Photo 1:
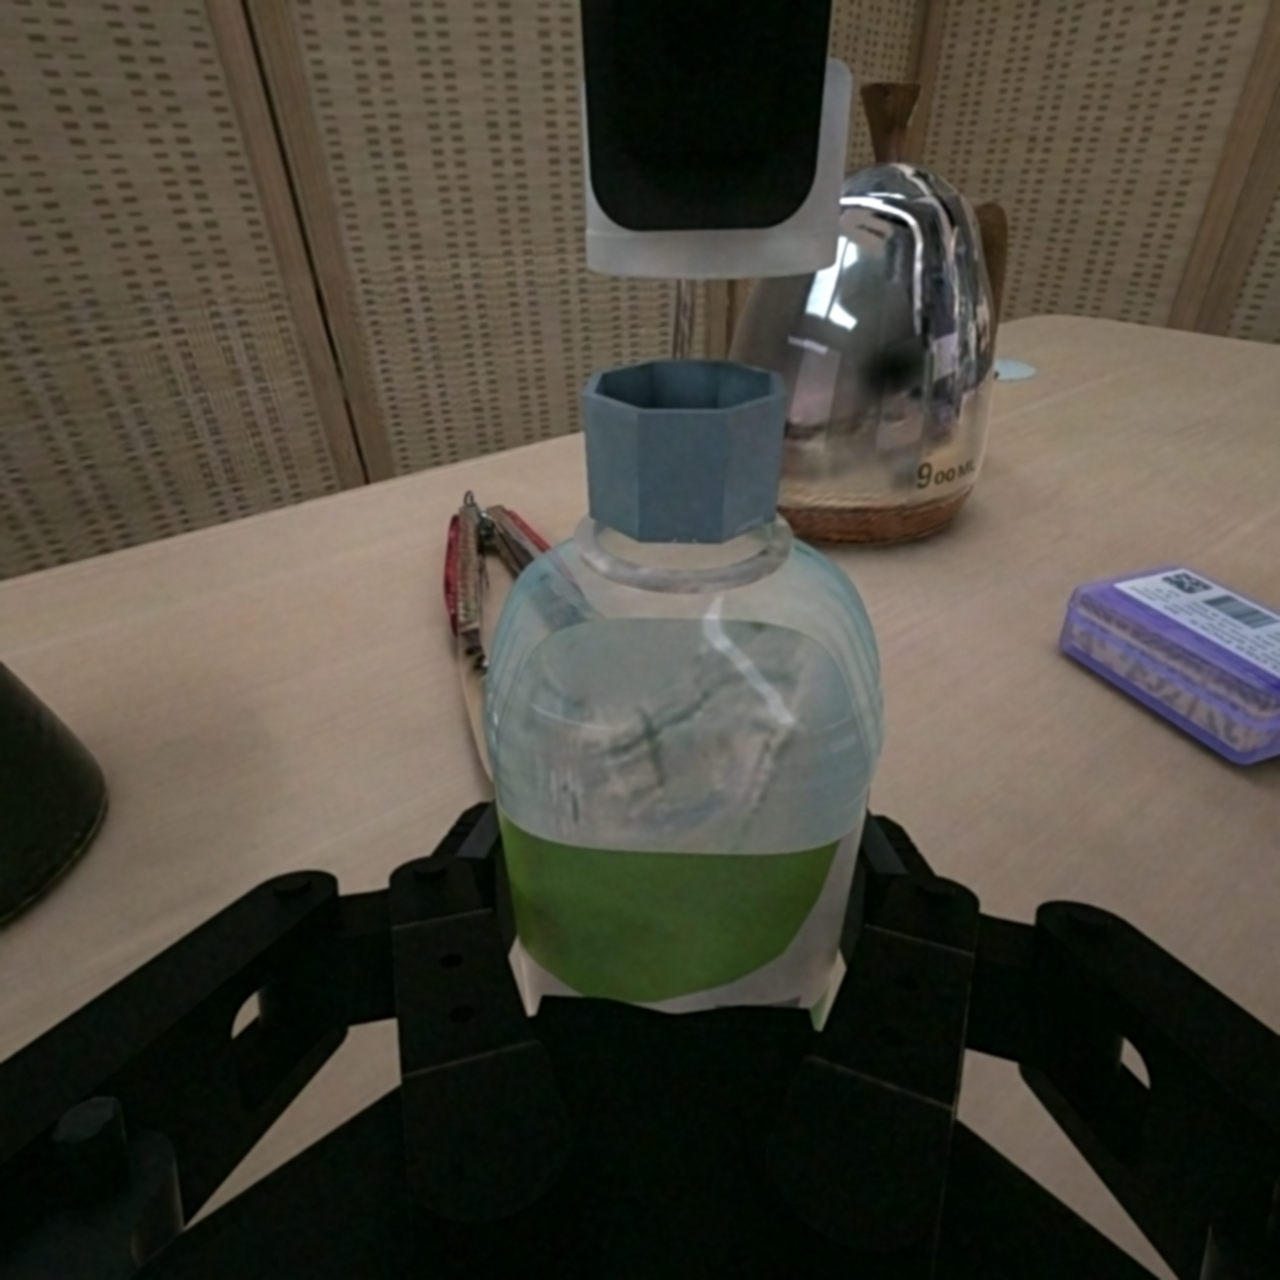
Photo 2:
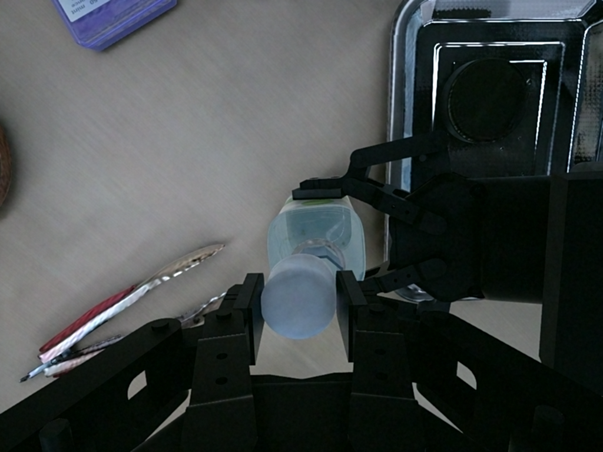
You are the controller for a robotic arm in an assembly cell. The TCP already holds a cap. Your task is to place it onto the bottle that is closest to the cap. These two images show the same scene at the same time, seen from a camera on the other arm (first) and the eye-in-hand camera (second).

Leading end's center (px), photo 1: (710,264)
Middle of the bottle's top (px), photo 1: (685,382)
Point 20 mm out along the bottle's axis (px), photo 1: (688,203)
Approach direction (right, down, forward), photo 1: [0.02, 0.82, 0.57]
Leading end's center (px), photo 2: (301,286)
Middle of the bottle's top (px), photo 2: (318,280)
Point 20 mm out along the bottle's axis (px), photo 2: (322,297)
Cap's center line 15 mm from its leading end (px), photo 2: (302,300)
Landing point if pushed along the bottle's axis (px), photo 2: (300,276)
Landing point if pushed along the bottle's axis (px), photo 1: (707,365)
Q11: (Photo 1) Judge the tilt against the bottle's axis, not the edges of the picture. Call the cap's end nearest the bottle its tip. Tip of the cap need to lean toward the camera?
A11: No
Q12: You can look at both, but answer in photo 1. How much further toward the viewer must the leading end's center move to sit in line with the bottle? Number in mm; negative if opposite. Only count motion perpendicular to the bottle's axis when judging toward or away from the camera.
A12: +8.8
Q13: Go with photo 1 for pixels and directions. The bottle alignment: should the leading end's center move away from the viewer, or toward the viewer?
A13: Toward
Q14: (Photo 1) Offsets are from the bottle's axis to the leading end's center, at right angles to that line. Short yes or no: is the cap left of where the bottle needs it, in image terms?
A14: No
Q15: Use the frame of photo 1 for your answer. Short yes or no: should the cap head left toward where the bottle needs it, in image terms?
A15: Yes
